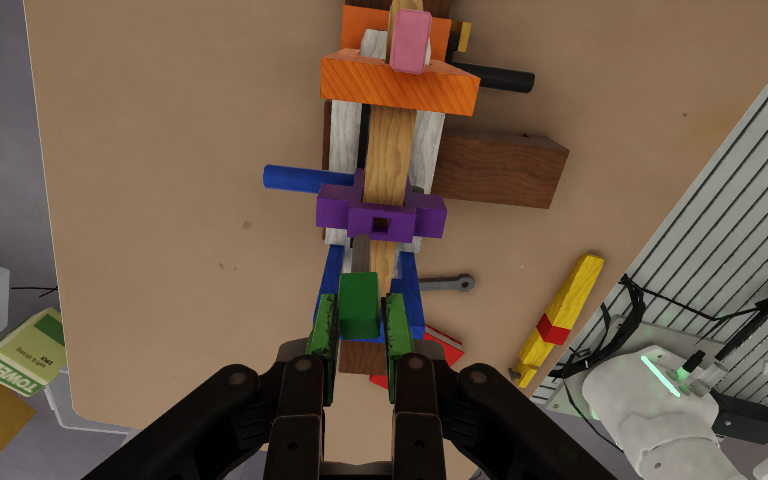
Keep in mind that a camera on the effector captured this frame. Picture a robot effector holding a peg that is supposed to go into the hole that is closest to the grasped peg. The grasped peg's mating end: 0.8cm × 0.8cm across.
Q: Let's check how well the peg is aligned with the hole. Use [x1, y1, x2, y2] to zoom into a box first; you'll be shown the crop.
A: [300, 160, 430, 290]
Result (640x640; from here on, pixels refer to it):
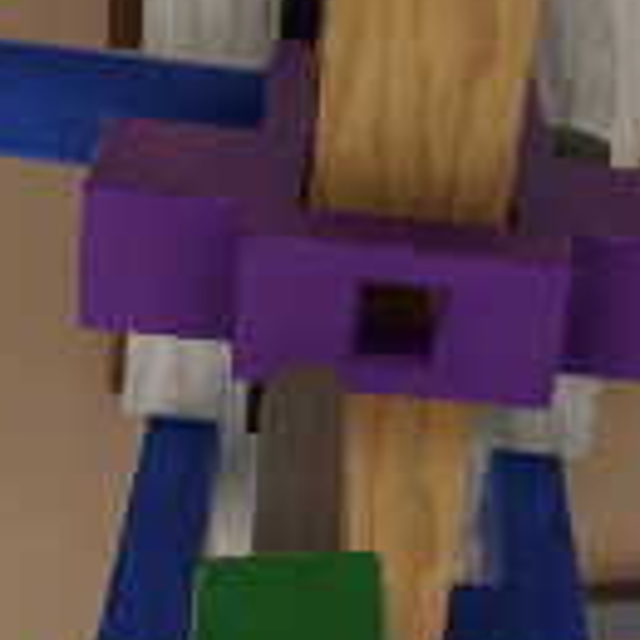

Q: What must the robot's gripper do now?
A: Swing the peg's rear end 15 degrees closer to the camera, pivoting on its leading end. Turn it 10 degrees clockwise, as seen from its rear end. Shift the peg 0.92 cm right and 0.27 cm farther from the camera. Then push it straight in.

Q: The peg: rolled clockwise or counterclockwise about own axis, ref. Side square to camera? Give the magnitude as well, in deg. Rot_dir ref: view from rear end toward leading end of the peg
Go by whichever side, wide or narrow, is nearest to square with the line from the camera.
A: counterclockwise, 8 degrees

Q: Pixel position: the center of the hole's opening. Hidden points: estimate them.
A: (399, 324)

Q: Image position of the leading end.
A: (308, 382)

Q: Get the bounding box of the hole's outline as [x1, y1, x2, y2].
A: [352, 282, 447, 366]

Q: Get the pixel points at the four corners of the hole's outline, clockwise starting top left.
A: (361, 282), (447, 290), (437, 366), (352, 358)

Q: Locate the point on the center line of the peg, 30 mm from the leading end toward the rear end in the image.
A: (298, 619)

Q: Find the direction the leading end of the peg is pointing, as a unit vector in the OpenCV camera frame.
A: [-0.01, -0.70, 0.72]

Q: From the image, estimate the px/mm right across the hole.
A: 9.2

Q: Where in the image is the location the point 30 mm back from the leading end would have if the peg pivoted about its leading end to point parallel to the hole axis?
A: (294, 551)

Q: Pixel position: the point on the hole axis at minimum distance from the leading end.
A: (400, 409)

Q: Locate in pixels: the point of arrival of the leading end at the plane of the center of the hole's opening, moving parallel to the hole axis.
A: (315, 299)
